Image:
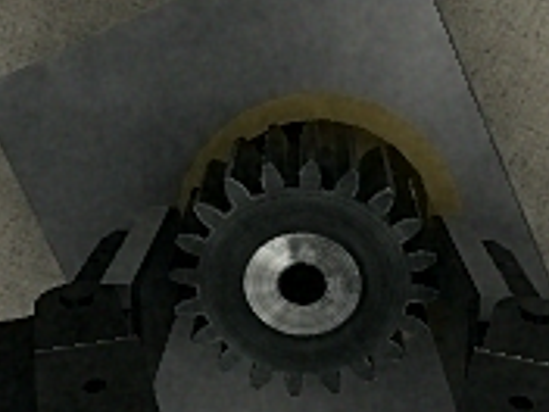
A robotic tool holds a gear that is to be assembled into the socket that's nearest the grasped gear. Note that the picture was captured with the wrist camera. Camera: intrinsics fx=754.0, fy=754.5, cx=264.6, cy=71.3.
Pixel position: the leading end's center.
(303, 231)
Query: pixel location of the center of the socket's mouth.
(318, 234)
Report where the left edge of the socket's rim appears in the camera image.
(201, 231)
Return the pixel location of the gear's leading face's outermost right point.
(424, 234)
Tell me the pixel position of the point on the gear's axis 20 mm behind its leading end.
(302, 284)
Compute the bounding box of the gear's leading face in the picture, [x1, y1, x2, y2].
[186, 121, 423, 332]
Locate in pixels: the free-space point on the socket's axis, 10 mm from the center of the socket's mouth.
(318, 252)
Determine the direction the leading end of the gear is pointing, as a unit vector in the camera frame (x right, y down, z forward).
[0.06, -0.29, 0.95]
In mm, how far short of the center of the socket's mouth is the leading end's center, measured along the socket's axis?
4.5 mm
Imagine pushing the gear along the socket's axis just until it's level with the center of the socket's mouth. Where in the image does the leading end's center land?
(303, 224)
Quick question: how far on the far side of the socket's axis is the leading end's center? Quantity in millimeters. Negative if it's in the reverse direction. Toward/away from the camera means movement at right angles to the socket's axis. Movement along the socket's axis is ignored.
-2.2
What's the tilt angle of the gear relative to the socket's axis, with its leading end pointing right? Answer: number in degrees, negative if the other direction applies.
0
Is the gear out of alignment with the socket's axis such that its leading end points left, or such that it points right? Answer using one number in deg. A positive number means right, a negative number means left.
0
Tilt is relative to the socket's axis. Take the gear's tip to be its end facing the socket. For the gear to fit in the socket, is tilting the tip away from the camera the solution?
Yes
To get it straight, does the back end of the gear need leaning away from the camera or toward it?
Toward the camera
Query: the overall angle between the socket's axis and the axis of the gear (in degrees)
8°
